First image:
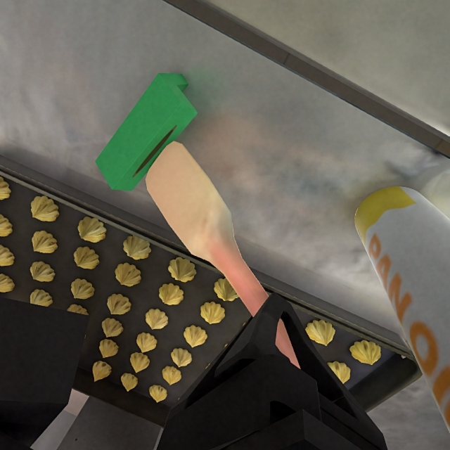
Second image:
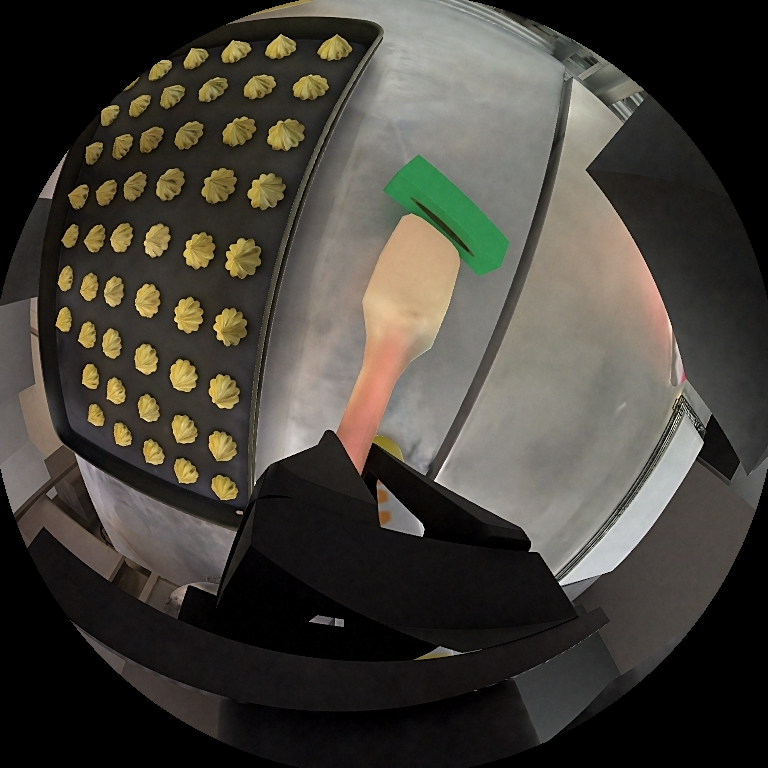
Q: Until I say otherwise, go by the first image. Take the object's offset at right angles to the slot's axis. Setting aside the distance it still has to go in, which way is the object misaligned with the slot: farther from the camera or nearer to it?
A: Farther
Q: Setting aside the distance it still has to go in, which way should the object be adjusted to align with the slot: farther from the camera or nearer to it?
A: Nearer
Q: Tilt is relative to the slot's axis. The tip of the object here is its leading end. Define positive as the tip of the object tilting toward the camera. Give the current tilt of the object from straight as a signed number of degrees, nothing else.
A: -10
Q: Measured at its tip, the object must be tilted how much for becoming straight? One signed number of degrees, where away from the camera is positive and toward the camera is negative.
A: -10°
